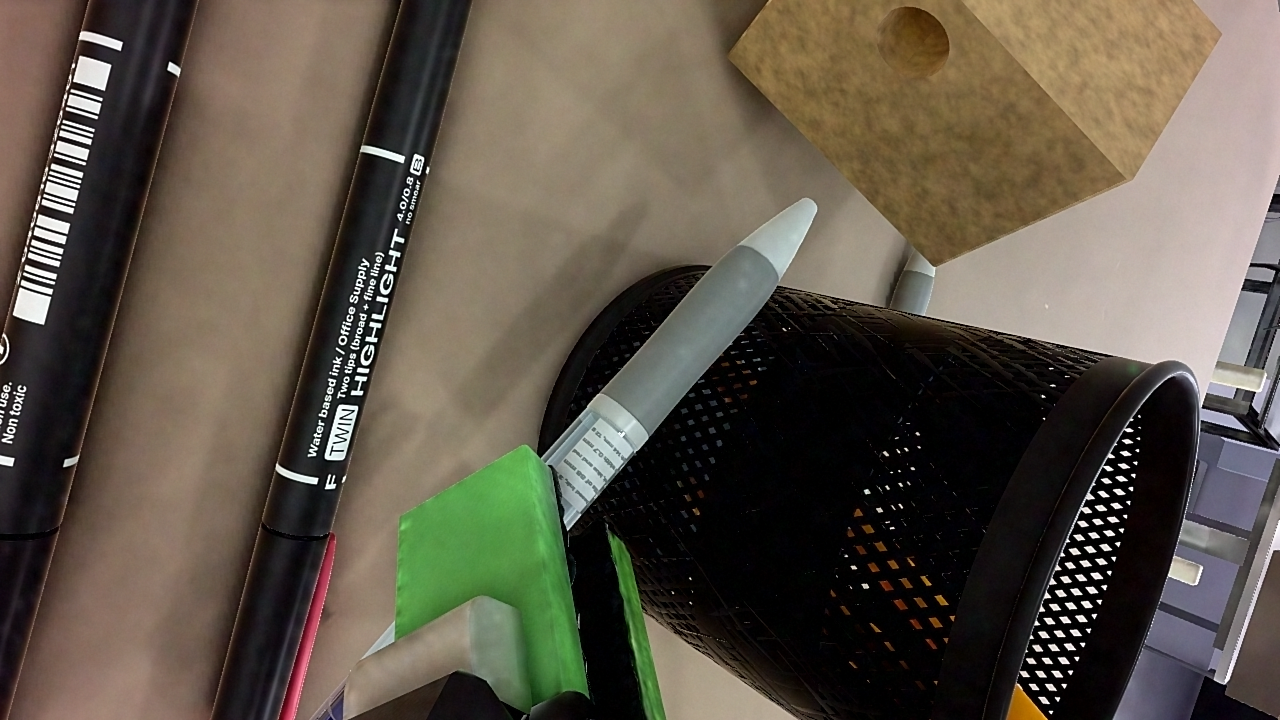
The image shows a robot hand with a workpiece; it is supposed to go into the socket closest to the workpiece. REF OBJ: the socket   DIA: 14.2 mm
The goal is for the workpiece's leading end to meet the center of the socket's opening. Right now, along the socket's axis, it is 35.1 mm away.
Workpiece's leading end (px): (810,204)
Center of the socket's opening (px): (911,43)
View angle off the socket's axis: 41 deg
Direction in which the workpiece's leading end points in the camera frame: [0.65, -0.72, 0.25]
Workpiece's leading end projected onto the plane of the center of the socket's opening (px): (907,87)
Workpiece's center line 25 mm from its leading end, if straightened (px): (729,301)
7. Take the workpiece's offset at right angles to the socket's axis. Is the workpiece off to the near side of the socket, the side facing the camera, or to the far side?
far
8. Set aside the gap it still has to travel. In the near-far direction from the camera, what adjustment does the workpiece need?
Move it nearer the camera.
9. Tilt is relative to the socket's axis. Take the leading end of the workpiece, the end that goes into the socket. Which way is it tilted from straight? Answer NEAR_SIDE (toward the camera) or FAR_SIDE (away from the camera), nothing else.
NEAR_SIDE
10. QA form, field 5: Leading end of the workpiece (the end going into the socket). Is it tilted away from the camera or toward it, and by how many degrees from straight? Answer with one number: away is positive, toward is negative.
-6°
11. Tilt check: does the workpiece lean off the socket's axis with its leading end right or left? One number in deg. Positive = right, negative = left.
+1
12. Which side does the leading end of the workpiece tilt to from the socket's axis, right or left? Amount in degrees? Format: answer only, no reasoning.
1 deg right
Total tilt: 6 deg
